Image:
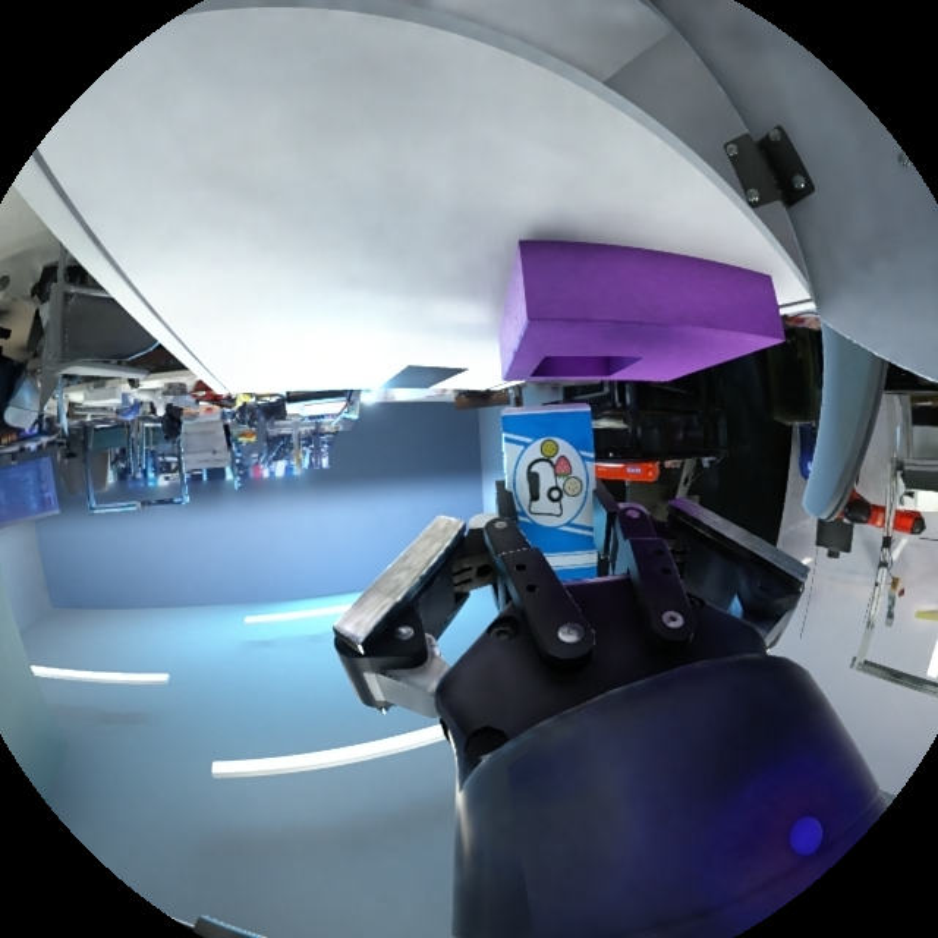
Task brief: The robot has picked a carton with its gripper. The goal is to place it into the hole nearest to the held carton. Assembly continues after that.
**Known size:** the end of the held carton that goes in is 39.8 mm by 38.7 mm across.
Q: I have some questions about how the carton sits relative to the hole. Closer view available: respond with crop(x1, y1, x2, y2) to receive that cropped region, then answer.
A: crop(410, 280, 760, 630)
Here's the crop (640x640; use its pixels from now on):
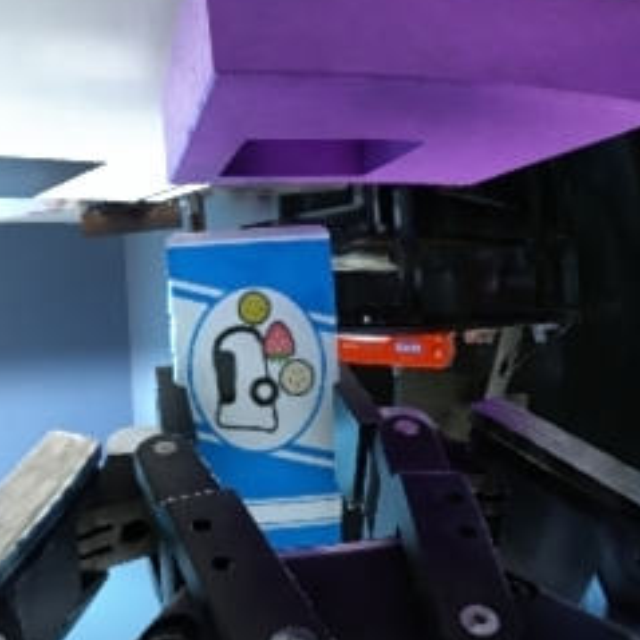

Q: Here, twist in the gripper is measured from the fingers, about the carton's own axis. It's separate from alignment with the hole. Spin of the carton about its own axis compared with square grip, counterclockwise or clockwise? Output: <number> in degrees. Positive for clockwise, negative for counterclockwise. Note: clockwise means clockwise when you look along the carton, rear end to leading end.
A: -5

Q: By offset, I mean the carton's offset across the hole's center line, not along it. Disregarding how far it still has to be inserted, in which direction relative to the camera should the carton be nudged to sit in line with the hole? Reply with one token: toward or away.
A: toward

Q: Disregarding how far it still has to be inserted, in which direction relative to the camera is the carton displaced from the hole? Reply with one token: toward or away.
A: away

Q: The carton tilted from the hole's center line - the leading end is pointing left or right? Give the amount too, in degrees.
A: 1° left

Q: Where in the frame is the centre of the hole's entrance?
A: (315, 159)

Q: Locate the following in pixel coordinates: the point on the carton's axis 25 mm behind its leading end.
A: (248, 334)

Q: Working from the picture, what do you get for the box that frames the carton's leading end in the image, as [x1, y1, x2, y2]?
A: [165, 223, 329, 247]

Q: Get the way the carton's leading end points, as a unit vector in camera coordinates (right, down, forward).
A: [-0.08, -1.00, -0.06]

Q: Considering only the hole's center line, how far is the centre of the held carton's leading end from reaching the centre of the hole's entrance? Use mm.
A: 16.6 mm

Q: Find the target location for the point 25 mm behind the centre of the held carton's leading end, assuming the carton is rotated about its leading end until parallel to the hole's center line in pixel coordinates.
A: (246, 334)

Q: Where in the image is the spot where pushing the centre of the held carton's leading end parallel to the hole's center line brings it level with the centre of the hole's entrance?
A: (237, 172)

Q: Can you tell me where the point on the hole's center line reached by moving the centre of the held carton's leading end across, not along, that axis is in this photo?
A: (320, 227)
